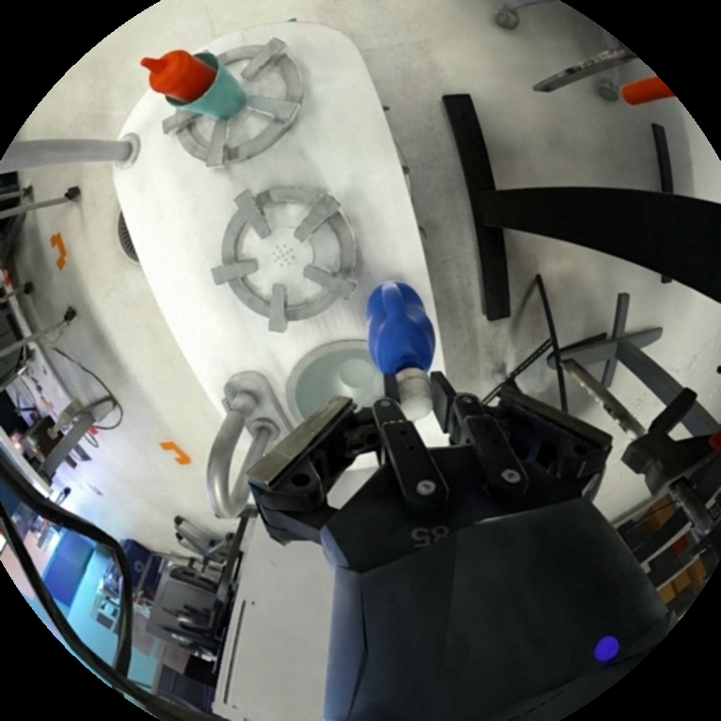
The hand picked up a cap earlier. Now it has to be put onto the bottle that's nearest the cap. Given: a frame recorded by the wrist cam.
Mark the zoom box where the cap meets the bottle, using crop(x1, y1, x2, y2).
crop(350, 330, 450, 430)
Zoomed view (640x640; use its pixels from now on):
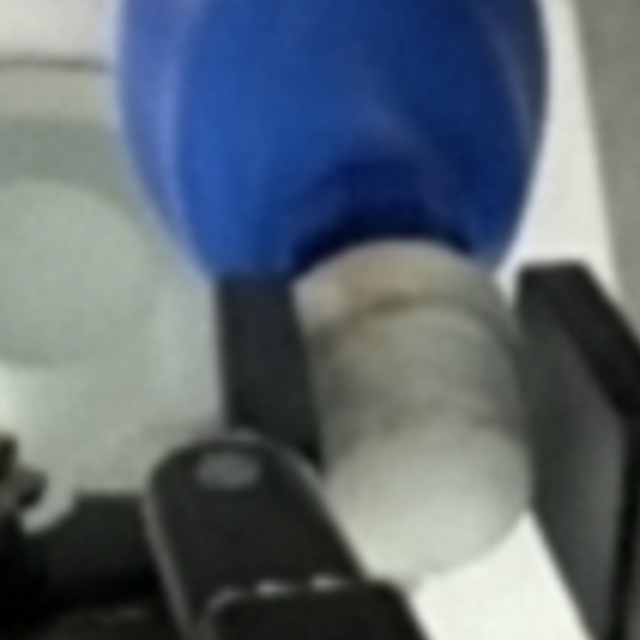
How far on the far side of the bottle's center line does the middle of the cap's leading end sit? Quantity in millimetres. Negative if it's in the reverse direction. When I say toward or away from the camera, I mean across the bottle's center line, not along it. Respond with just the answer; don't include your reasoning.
2
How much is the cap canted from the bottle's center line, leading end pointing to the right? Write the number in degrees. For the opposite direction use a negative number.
-1
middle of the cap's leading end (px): [391, 346]
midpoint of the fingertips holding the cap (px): [398, 360]
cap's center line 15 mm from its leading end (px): [413, 440]
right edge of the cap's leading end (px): [515, 317]
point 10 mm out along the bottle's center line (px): [391, 337]
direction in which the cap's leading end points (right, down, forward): [0.01, -0.50, 0.87]
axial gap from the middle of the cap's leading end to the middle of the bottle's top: 8 mm
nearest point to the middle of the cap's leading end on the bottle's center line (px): [389, 327]
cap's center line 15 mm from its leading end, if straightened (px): [411, 440]
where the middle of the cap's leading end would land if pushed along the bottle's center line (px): [381, 298]
